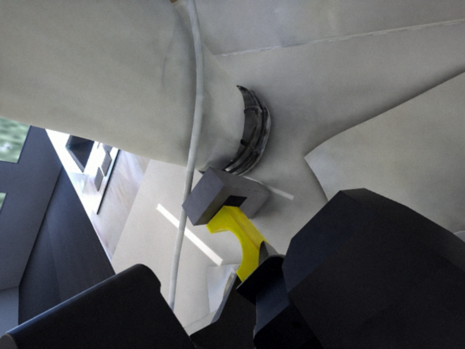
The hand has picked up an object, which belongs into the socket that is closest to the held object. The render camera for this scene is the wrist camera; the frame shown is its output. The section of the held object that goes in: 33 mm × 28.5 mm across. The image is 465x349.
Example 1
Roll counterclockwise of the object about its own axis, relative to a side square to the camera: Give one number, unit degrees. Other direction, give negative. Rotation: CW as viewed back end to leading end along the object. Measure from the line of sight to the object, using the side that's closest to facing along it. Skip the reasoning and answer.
25.9
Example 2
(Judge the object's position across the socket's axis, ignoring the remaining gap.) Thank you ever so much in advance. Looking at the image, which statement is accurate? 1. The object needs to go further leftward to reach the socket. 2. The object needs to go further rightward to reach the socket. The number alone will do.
2
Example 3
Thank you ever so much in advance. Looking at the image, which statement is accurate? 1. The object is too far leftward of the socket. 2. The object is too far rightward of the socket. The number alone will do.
1
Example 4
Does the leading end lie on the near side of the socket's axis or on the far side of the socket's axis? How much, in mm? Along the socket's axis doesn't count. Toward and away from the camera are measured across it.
Can't tell exactly from this view: somewhere between 6 mm to the near side and 6 mm to the far side. A closer look or another angle would help.
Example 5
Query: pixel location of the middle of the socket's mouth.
(230, 207)
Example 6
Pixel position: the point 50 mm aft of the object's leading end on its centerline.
(253, 256)
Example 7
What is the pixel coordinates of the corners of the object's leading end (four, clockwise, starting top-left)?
(222, 205), (238, 206), (223, 224), (205, 225)
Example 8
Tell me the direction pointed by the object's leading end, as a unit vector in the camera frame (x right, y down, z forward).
[-0.59, -0.62, 0.52]
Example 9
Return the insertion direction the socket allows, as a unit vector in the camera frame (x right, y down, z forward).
[-0.58, -0.62, 0.53]
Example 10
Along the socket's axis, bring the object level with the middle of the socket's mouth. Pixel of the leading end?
(222, 214)
